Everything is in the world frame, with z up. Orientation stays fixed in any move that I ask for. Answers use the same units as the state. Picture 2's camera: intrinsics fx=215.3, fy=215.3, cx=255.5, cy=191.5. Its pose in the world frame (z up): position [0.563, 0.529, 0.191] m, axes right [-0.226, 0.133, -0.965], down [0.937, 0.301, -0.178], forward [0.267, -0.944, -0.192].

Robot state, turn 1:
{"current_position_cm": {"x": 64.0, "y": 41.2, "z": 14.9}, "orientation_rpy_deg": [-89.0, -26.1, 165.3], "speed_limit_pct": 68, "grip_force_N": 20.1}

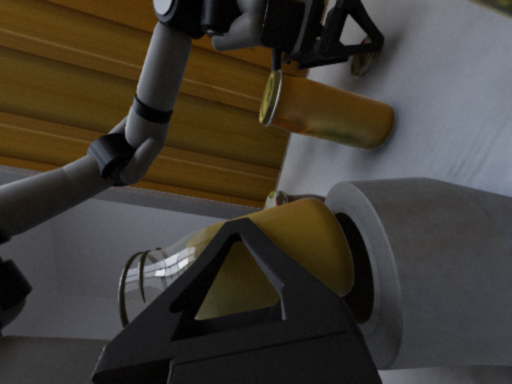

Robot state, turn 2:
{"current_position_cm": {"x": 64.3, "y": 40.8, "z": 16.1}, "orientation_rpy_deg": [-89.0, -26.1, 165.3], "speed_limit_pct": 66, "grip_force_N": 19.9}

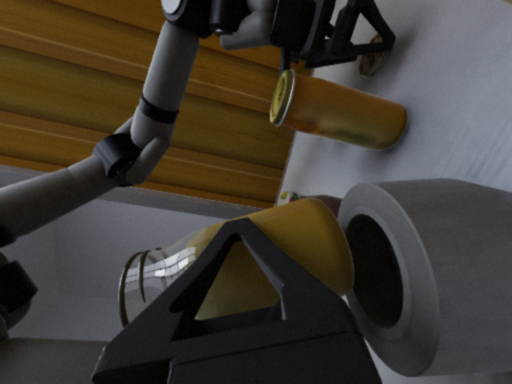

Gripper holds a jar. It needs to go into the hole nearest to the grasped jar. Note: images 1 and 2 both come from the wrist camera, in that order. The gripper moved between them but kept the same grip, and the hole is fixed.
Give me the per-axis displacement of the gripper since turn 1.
{"x": 0.3, "y": -0.4, "z": 1.2}
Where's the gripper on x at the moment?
64.3
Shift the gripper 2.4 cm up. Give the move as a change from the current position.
{"x": 0.0, "y": 0.0, "z": 2.4}
